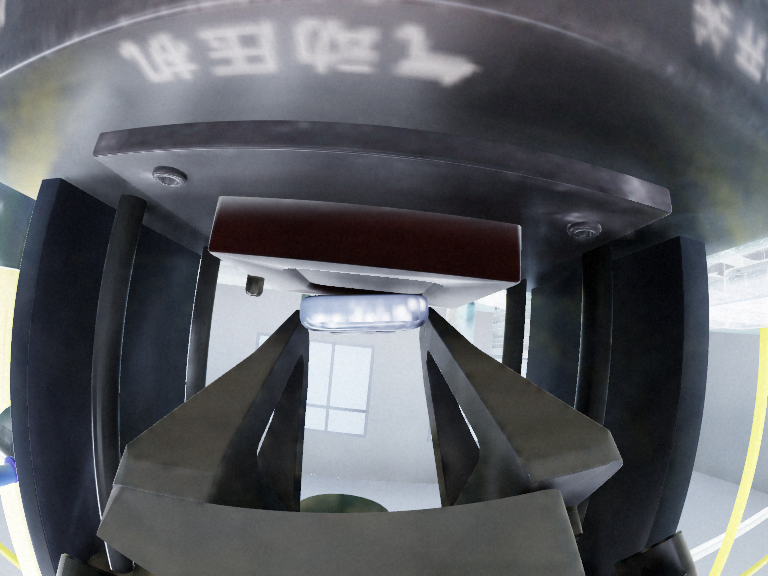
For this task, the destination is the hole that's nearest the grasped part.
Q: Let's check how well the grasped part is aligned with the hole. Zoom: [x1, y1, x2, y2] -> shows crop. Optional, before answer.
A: [170, 120, 470, 420]
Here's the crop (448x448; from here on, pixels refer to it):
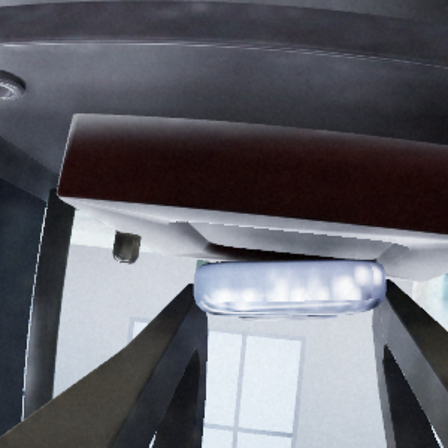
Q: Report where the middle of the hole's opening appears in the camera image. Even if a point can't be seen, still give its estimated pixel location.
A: x=289, y=251
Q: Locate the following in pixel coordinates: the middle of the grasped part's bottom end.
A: x=287, y=269
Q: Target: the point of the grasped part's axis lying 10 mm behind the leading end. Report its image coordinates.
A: x=288, y=313
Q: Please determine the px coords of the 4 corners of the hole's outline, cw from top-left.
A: x=157, y=218, x=418, y=244, x=378, y=273, x=206, y=255
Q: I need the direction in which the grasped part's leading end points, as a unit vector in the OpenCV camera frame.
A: [-0.03, -0.99, 0.12]
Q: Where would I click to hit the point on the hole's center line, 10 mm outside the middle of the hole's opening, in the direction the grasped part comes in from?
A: x=285, y=295
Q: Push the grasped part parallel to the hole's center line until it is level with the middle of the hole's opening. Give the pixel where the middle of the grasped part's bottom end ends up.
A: x=289, y=251
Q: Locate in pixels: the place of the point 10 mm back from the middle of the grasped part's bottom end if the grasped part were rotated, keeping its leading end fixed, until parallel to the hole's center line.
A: x=283, y=313
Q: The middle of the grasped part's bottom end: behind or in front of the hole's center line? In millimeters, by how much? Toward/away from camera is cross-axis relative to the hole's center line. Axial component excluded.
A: Unclear from this view: probably between 5.0 mm in front and 6.0 mm behind. I'd look again from closer, or from another side.
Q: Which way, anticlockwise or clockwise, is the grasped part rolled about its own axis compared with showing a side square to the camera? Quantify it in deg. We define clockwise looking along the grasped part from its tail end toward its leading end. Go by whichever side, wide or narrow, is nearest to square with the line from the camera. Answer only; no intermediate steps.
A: Clockwise, 2°
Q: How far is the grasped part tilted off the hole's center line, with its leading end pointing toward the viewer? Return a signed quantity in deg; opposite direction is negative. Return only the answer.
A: 1
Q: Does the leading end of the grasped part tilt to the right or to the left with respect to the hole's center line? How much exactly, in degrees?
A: Left, 7°
